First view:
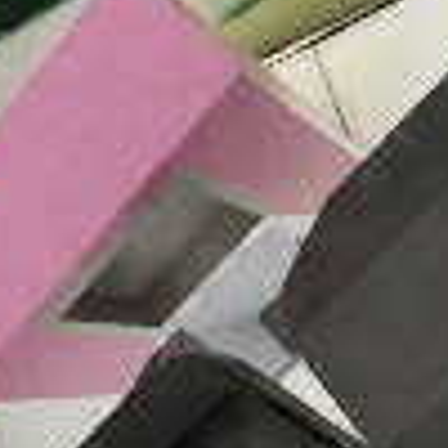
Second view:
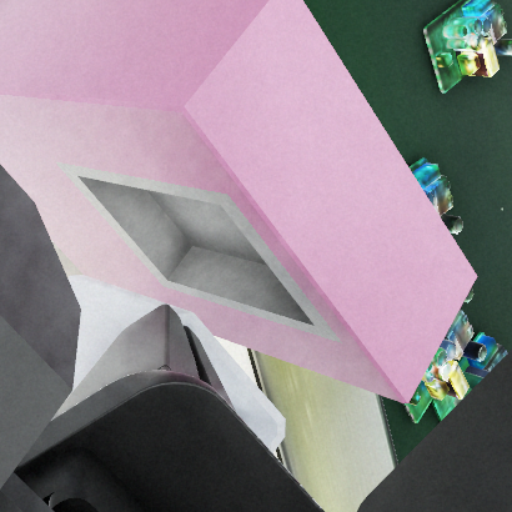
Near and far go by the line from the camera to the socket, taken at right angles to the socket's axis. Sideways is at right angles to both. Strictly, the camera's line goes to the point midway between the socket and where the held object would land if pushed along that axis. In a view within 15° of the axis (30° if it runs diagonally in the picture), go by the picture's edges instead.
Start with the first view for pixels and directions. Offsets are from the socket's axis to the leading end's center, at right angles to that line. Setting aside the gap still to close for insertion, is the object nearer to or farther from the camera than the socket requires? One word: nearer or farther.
nearer
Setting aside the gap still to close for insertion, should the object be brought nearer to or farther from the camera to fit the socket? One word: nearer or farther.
farther
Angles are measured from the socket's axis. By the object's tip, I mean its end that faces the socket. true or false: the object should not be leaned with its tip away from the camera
false
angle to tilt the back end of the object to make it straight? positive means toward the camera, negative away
+4°
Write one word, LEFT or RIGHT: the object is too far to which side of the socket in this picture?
RIGHT
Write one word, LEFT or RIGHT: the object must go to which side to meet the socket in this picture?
LEFT
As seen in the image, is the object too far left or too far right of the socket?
Too far right
